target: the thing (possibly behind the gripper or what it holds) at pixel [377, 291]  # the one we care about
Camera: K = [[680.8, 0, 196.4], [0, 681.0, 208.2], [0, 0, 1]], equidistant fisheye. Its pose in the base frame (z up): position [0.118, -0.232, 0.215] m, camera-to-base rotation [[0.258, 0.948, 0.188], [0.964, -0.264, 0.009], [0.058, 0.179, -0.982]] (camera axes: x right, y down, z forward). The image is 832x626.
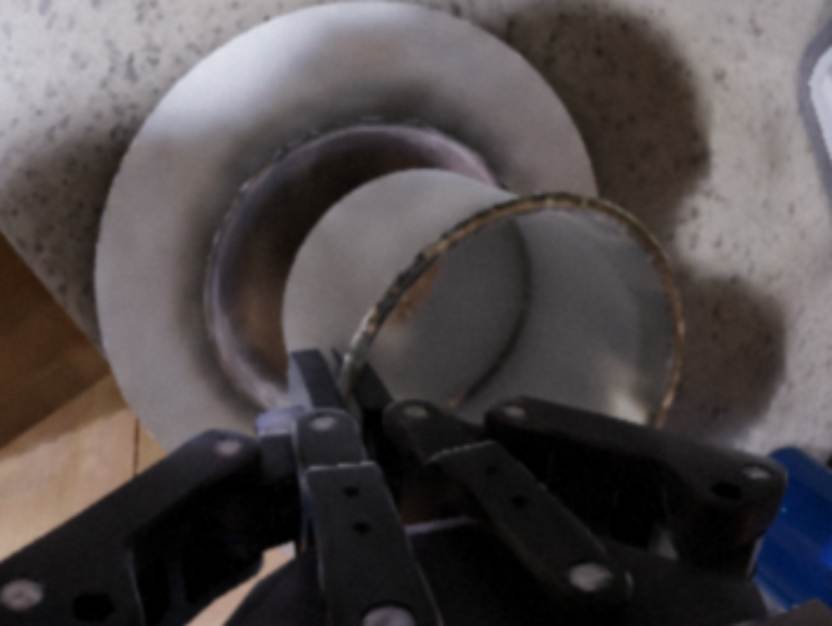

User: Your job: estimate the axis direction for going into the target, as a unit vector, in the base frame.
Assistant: [0.00, 0.00, -1.00]
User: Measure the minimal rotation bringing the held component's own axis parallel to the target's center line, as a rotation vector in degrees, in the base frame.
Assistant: [1, 0, 0]
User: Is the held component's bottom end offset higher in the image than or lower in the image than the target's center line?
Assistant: higher
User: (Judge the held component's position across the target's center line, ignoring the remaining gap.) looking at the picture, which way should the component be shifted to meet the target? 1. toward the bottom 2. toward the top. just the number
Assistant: 1
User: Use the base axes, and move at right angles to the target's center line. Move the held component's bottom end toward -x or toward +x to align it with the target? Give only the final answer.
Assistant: +x
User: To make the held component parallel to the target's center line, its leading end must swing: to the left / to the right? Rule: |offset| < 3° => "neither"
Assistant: neither
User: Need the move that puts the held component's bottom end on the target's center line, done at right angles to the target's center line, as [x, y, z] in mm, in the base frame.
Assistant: [4.9, -3.3, 0.0]
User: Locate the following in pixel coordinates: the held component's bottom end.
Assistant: (413, 303)
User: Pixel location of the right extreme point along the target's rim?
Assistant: (522, 284)
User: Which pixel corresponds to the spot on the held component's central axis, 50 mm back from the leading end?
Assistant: (478, 359)
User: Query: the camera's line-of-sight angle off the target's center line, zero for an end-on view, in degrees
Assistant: 25°
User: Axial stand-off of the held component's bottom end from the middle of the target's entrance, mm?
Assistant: 32.0 mm
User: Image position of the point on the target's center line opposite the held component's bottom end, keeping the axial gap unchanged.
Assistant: (406, 319)
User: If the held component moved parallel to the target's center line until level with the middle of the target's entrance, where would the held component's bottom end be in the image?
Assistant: (383, 277)
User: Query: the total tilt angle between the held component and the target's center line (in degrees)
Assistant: 1°
